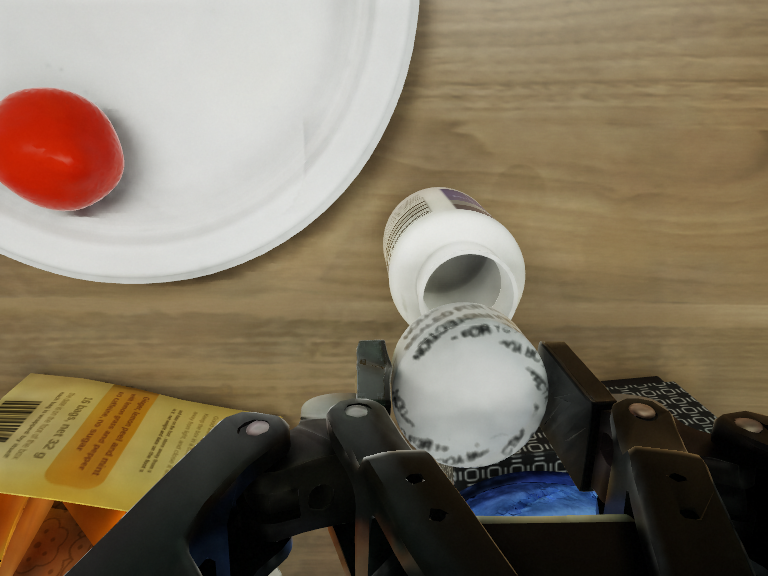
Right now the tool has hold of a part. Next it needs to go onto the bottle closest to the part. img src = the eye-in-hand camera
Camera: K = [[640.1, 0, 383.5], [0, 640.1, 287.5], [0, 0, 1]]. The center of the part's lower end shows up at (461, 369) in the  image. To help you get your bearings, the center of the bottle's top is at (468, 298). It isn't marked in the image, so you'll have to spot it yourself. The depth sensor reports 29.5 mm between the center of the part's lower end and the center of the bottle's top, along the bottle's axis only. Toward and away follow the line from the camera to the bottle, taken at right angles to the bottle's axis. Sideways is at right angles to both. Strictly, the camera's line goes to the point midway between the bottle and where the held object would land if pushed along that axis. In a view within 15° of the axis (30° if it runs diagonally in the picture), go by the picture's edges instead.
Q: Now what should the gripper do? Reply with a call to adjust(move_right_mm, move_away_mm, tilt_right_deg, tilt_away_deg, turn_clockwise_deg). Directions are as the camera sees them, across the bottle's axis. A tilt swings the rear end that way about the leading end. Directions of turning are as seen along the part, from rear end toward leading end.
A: adjust(10.3, -6.4, -1, 1, 0)
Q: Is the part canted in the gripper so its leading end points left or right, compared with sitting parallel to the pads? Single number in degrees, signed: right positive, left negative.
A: 0
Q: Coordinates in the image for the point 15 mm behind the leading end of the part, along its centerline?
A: (471, 393)
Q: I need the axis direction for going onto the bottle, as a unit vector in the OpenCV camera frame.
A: [-0.04, -0.29, 0.96]
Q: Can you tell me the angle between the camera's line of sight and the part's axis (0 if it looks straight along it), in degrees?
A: 25°
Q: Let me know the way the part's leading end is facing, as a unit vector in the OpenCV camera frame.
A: [-0.06, -0.27, 0.96]
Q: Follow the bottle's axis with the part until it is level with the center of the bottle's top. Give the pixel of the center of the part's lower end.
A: (446, 330)
